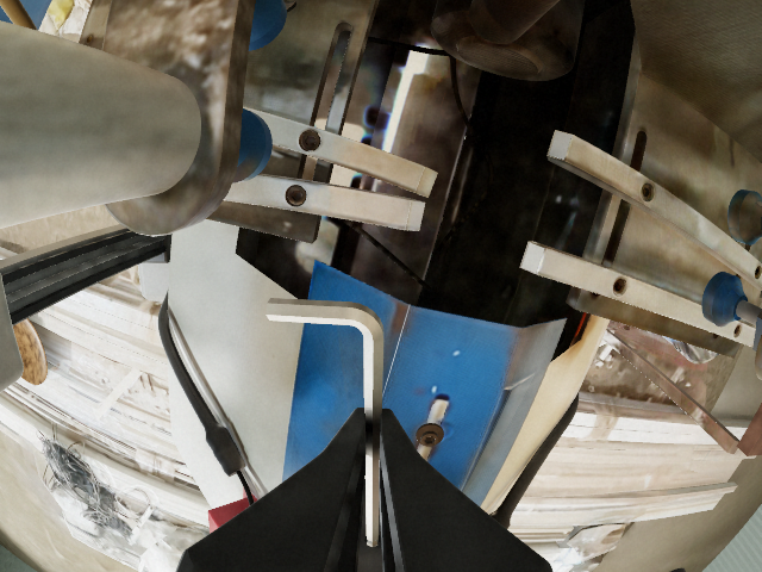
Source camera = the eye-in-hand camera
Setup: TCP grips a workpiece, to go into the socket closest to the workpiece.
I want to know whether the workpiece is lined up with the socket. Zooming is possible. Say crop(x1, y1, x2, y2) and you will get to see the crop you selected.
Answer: crop(320, 452, 440, 572)
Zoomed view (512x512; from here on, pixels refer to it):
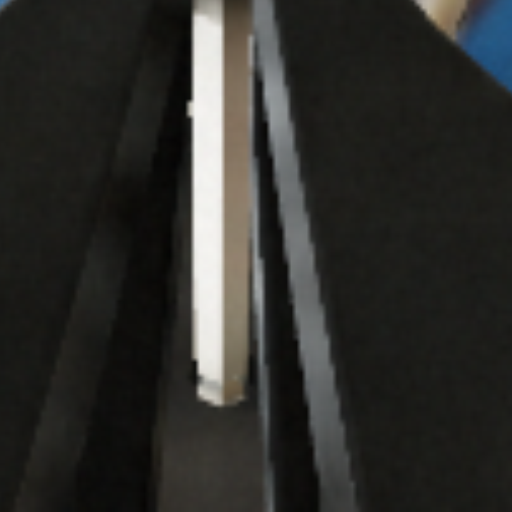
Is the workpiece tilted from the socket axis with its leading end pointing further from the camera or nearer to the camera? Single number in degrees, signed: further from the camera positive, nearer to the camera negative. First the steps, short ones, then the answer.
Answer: Leading end at [222, 391]
50 mm back along its center line: [222, 133]
If it were straight, that would be at [226, 67]
The difference has a component of 61.1 px nearer to the camera
At about 8.25 px/mm, that's 61.1 / 8.25 = 7.4 mm
Its back end leans asin(7.4 / 50) = 9° that way, so its leading end points further from the camera
Answer: 9
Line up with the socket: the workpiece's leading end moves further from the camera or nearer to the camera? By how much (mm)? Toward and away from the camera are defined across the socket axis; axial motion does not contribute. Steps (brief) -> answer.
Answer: Leading end at [222, 391], socket at [222, 369]
Gap along the axis ≈ 0.5 mm
Pushed straight in, it lands at [222, 394]
Its miss has a component of 25.2 px nearer to the camera
Scale that way ≈ 7.32 px/mm
Offset = 25.2 / 7.32 = 3.4 mm
Answer: 3.4 mm further
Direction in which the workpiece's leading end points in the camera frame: [-0.02, 0.90, 0.43]
